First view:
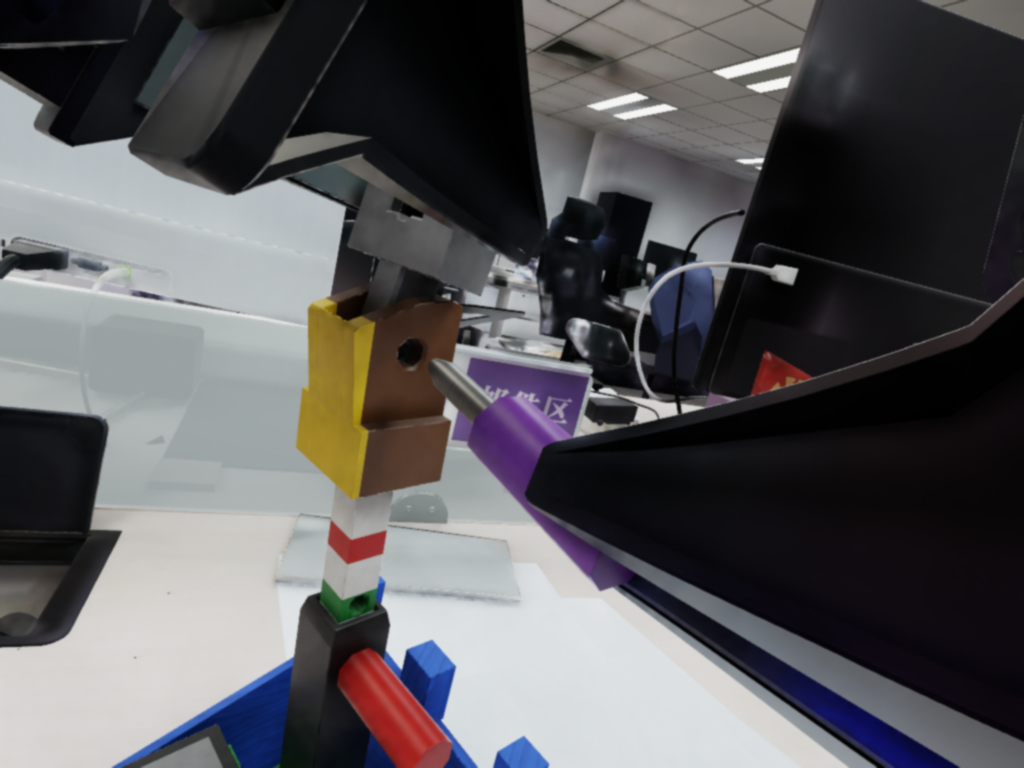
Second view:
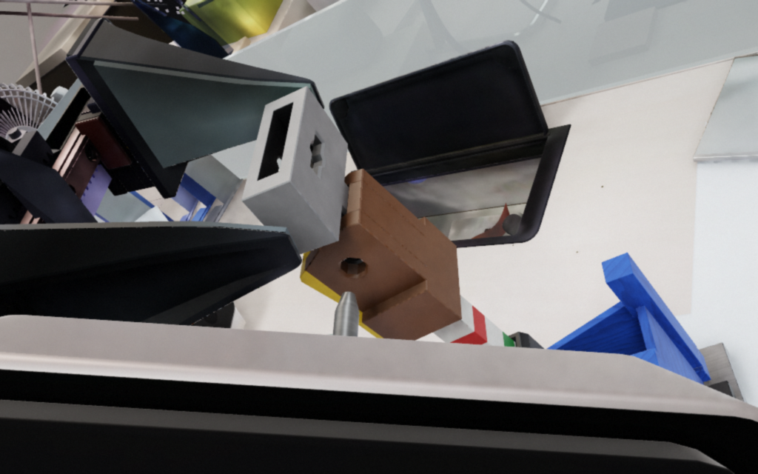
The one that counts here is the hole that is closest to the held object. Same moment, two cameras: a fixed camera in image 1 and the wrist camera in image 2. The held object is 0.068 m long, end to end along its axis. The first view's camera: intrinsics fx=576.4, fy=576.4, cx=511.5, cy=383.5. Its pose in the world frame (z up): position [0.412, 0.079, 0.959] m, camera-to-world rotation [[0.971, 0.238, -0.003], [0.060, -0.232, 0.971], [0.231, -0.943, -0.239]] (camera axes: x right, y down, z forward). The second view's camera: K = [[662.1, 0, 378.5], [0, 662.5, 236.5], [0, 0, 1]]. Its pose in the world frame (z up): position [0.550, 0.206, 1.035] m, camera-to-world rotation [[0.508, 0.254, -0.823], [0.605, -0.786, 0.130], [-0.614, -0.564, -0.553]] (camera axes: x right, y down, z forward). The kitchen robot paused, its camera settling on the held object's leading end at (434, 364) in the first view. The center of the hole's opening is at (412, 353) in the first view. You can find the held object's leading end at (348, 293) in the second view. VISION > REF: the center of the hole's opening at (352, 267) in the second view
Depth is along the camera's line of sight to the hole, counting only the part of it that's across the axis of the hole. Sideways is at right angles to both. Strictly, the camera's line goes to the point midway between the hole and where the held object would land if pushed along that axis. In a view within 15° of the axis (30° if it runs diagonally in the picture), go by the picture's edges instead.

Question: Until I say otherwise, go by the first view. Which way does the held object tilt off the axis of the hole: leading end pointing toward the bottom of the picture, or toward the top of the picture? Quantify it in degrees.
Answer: up, 10°
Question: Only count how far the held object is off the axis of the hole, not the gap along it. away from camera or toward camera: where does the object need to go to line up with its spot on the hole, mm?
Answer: away from camera, 0.7 mm
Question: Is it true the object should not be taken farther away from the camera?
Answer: No
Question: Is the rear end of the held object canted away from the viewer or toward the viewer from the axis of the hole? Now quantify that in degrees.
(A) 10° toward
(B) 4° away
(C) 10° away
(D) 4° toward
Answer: D
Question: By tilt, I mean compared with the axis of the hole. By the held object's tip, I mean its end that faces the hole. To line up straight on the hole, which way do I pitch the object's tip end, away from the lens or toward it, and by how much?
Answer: Toward the lens, 4°
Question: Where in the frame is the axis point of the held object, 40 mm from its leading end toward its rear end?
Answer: (528, 455)
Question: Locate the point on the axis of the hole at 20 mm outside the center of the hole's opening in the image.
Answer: (461, 380)
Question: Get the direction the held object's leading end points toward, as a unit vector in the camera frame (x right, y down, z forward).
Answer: [-0.55, -0.46, 0.70]
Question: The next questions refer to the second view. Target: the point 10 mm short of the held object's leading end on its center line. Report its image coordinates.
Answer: (346, 325)
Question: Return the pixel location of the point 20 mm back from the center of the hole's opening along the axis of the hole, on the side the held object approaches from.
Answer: (349, 321)
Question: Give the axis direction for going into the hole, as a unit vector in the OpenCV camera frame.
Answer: [0.02, -0.72, 0.70]
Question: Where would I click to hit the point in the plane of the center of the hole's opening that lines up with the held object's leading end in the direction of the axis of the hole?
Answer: (350, 267)
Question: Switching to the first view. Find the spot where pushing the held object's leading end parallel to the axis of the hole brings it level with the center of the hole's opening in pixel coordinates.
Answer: (410, 352)
